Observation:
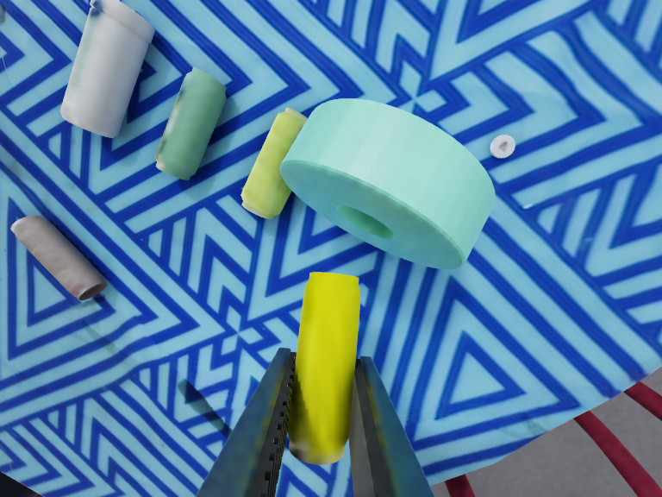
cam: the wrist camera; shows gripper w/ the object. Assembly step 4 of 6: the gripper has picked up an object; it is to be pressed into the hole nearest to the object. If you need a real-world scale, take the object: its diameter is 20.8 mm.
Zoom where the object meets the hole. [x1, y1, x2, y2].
[140, 137, 500, 497]
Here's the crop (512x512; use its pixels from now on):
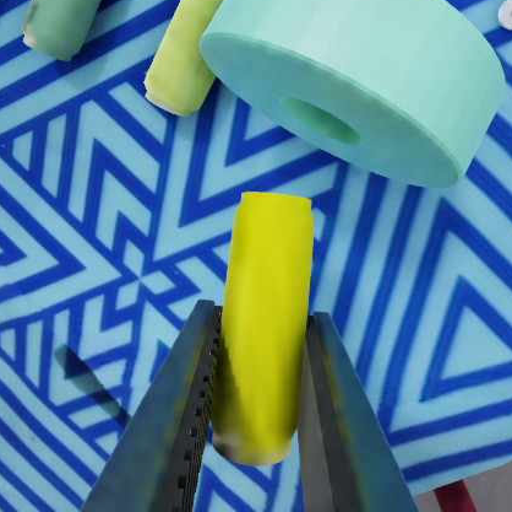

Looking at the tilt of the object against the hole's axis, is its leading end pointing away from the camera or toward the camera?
Away

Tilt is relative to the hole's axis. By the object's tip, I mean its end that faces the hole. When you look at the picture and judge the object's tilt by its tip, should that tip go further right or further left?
The tip should go further right.

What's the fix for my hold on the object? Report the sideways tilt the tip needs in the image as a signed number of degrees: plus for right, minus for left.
23°

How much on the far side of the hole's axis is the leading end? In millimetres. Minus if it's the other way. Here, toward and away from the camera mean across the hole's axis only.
-2
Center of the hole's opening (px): [320, 121]
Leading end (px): [276, 197]
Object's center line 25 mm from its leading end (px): [266, 297]
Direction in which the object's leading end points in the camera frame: [0.11, -0.98, 0.19]
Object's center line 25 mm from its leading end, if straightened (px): [228, 283]
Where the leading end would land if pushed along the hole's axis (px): [319, 119]
